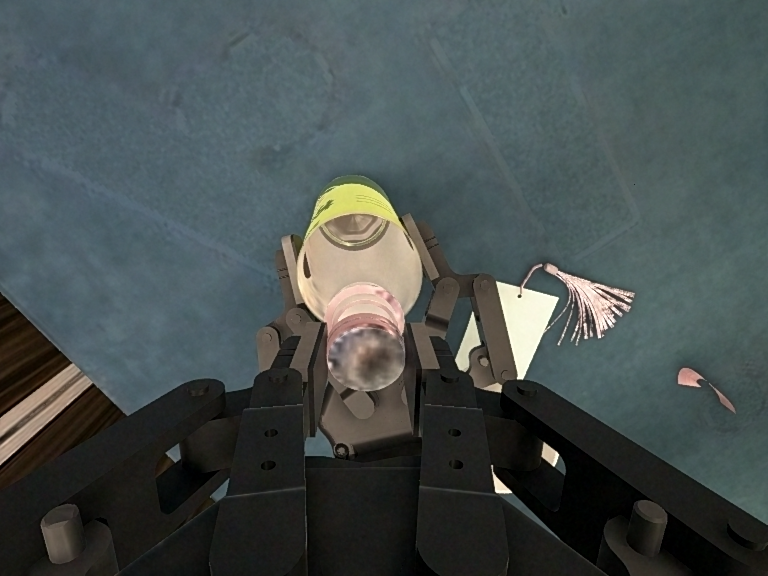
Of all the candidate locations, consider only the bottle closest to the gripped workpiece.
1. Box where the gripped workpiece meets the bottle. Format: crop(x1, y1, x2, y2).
crop(300, 290, 440, 430)
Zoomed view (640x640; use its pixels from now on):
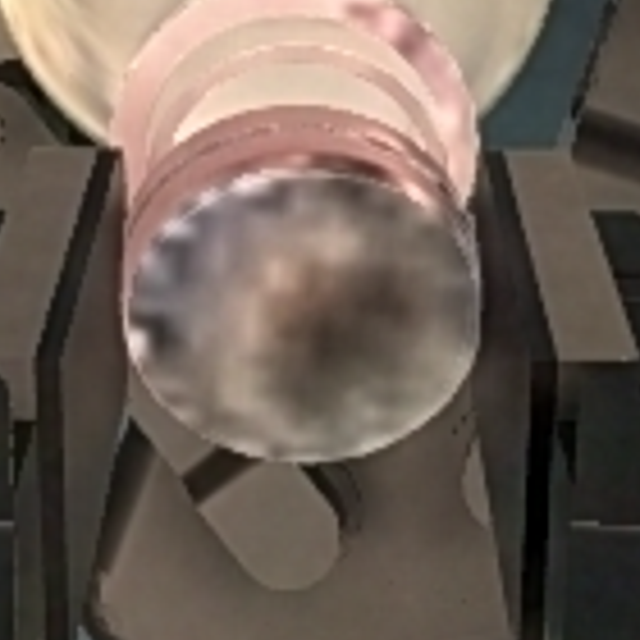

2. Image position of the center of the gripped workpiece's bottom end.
(298, 261)

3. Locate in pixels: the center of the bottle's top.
(298, 187)

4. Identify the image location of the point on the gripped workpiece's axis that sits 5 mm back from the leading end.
(298, 295)

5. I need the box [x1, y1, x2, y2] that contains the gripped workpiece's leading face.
[120, 102, 477, 408]

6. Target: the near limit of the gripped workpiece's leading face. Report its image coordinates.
(304, 102)

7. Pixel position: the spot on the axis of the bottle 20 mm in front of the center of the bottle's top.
(293, 304)

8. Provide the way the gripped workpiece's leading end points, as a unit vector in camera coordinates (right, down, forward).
[-0.03, -0.41, 0.91]

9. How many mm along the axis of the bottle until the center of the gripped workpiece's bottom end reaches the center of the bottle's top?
5.5 mm

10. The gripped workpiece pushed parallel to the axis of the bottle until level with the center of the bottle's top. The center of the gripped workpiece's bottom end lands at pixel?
(299, 230)

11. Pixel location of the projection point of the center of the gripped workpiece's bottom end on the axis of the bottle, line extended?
(297, 217)

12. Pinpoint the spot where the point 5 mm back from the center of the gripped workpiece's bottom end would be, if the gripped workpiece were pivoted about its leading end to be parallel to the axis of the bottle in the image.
(297, 290)

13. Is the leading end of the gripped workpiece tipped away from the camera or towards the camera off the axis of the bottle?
Towards

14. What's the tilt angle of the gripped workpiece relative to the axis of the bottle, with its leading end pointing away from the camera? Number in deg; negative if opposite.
-5

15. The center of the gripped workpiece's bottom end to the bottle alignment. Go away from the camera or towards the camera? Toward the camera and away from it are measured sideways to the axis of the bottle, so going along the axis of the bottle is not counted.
Towards

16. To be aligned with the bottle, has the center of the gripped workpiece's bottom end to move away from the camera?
No

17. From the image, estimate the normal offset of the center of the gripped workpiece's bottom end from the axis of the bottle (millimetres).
3.9
